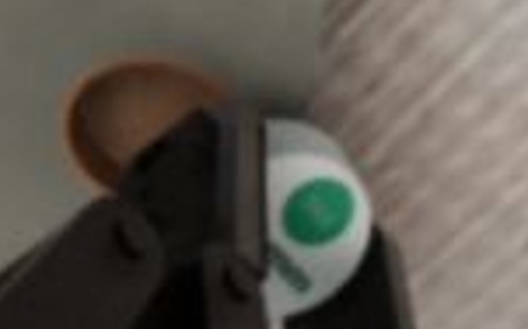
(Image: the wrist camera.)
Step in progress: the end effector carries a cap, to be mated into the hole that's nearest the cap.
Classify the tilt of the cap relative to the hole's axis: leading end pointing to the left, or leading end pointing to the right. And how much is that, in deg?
Left, 17 deg
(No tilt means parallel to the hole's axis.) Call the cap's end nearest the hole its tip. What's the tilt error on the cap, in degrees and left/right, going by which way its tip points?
17° left
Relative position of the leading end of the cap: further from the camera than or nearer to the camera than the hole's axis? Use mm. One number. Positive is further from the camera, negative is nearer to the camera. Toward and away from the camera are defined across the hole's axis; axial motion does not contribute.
+1.9
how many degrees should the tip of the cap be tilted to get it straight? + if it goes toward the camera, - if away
+15°
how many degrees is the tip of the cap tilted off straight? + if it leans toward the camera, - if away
-15°
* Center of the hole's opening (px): [155, 136]
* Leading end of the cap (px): [266, 199]
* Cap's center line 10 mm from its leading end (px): [279, 230]
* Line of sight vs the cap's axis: 33 deg
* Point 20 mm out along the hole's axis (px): [128, 214]
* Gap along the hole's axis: 6.9 mm
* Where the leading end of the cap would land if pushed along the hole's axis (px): [271, 173]
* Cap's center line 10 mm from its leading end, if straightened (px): [258, 240]
